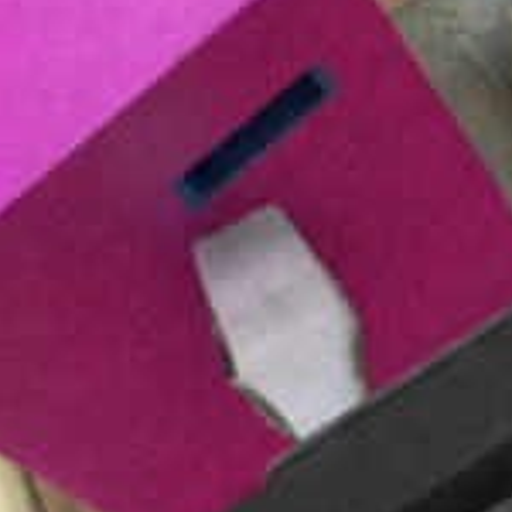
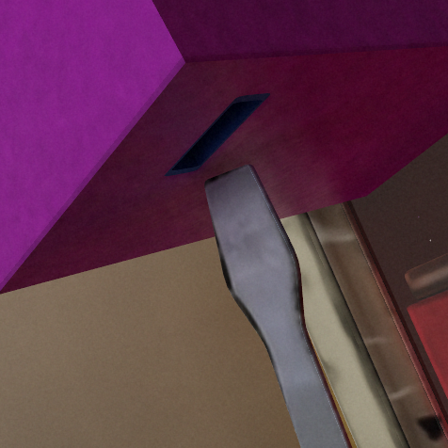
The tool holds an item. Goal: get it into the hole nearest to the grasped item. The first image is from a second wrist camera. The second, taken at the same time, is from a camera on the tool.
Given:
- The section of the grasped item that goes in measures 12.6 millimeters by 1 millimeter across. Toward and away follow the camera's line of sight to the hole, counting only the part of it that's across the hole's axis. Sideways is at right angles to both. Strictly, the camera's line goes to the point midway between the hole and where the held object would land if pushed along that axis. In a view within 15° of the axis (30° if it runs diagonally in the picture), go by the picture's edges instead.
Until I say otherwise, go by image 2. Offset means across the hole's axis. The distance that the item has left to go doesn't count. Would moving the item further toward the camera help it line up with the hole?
Yes
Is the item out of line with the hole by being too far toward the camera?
No
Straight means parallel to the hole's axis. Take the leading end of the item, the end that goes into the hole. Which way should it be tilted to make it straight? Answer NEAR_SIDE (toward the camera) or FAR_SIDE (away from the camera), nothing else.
FAR_SIDE
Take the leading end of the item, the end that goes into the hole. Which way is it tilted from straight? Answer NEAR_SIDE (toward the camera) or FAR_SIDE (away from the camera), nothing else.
NEAR_SIDE
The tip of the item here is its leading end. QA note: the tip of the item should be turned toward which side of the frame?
Left
